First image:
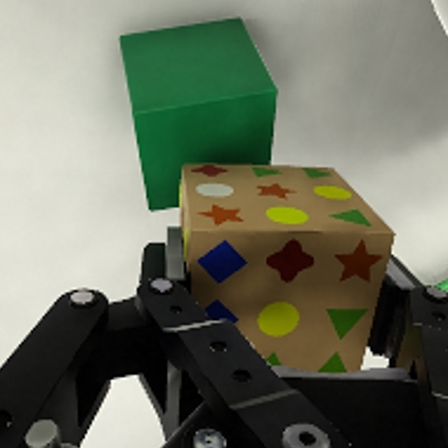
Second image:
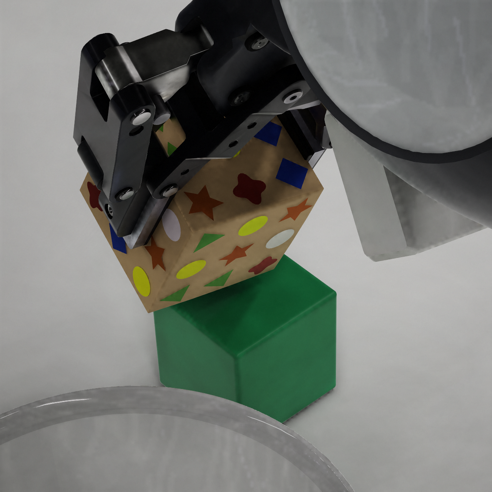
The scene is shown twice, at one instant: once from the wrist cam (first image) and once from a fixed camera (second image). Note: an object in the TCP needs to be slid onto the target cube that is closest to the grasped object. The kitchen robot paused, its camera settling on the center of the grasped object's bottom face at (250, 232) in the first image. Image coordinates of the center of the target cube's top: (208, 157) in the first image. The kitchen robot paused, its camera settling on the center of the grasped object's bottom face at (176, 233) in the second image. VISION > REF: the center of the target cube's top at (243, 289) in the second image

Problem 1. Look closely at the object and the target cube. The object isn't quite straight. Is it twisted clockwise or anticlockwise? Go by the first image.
clockwise
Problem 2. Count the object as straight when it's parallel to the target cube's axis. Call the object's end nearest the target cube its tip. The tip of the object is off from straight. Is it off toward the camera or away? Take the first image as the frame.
away
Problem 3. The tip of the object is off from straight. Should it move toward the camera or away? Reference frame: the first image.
toward
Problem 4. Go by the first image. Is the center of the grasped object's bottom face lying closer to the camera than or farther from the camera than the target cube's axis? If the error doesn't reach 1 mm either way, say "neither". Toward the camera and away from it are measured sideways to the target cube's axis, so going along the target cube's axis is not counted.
Farther
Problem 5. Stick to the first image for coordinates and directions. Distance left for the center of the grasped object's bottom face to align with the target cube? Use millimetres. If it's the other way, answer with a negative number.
6.3
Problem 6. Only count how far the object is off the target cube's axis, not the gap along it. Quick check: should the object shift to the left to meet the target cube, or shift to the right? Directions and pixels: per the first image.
It should shift to the left.
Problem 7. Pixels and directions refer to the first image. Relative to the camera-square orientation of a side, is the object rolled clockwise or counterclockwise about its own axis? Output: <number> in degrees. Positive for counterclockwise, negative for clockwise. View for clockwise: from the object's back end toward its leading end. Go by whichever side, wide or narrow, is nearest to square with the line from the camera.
-23
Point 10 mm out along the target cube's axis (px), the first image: (213, 176)
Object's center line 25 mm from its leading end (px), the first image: (261, 265)
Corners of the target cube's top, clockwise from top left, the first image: (131, 112), (279, 88), (269, 193), (149, 214)
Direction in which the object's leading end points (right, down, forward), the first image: [-0.02, -0.46, 0.89]
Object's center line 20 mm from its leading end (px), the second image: (192, 202)
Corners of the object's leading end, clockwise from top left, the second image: (78, 193), (203, 156), (272, 272), (147, 315)
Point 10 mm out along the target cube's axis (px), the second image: (242, 268)
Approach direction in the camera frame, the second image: [0.03, 0.75, 0.67]
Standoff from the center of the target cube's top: 19.7 mm
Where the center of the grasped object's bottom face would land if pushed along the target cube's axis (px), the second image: (179, 273)
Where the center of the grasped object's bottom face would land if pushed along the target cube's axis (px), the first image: (237, 195)
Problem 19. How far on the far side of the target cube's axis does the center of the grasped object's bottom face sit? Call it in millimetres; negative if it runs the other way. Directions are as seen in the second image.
10.5
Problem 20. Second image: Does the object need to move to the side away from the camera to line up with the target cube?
No
